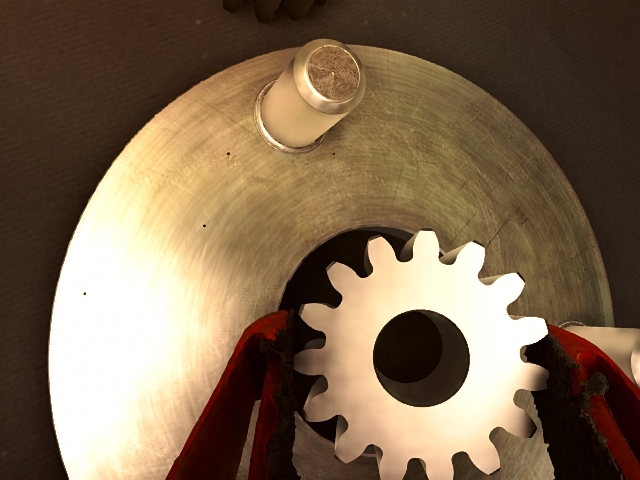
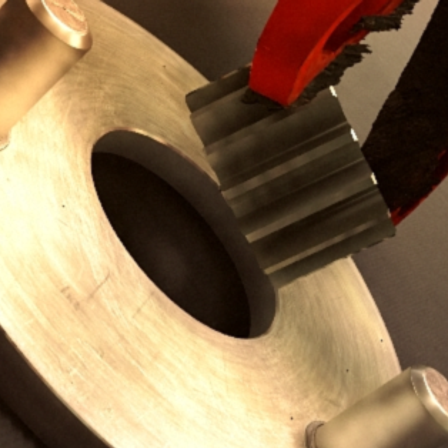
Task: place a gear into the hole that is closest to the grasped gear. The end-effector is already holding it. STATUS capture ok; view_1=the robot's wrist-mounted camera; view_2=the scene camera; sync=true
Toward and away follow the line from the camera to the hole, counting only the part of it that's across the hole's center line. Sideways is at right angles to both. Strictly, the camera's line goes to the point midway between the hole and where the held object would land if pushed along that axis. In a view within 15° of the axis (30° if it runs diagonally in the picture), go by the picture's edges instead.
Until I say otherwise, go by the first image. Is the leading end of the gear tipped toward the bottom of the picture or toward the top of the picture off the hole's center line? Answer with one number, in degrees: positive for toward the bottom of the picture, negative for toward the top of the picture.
-3
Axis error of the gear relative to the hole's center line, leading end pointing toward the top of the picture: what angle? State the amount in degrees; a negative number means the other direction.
3
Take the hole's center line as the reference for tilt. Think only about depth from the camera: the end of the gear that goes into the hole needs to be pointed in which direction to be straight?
Toward the camera
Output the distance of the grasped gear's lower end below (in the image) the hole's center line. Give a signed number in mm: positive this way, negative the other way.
1
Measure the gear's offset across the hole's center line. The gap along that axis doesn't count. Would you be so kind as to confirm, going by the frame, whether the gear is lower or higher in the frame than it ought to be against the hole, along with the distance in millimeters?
Lower, 1 mm
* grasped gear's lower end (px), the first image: (405,345)
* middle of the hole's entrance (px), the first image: (383,337)
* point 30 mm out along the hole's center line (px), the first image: (460,346)
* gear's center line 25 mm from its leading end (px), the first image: (421,357)
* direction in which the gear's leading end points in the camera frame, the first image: [0.05, 0.11, 0.99]
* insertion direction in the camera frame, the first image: [-0.34, 0.11, 0.93]
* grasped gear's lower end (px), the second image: (232,192)
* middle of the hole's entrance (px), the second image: (189,229)
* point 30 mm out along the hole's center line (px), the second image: (300,136)
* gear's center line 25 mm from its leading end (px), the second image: (349,136)
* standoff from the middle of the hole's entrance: 12 mm
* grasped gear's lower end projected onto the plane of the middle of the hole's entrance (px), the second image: (191,226)
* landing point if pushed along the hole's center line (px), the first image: (380,342)
